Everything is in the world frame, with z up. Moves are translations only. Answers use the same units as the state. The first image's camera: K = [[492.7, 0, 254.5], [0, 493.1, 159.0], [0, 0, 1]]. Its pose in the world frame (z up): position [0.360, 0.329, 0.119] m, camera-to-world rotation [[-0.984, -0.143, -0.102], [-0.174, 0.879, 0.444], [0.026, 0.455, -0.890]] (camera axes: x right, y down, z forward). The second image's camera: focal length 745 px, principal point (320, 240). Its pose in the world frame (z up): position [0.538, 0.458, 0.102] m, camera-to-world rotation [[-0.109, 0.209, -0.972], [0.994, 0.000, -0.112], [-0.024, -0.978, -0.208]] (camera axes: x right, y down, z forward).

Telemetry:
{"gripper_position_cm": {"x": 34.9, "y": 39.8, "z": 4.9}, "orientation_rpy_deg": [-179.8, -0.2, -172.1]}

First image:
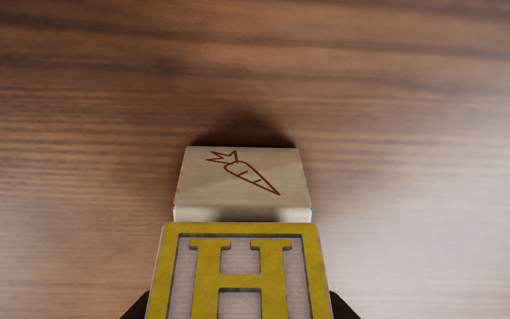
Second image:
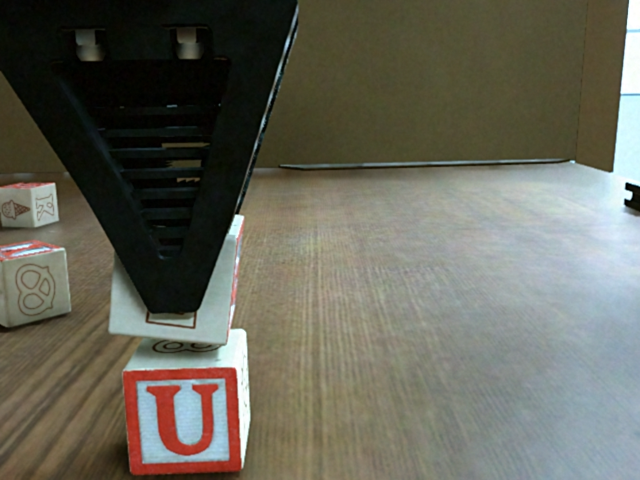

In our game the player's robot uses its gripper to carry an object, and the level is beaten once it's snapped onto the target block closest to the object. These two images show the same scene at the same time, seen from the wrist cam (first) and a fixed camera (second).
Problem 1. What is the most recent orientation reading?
[-179.8, -0.2, -172.1]
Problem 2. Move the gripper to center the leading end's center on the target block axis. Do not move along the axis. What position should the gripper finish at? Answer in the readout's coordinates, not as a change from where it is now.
{"x": 34.8, "y": 40.1, "z": 4.9}
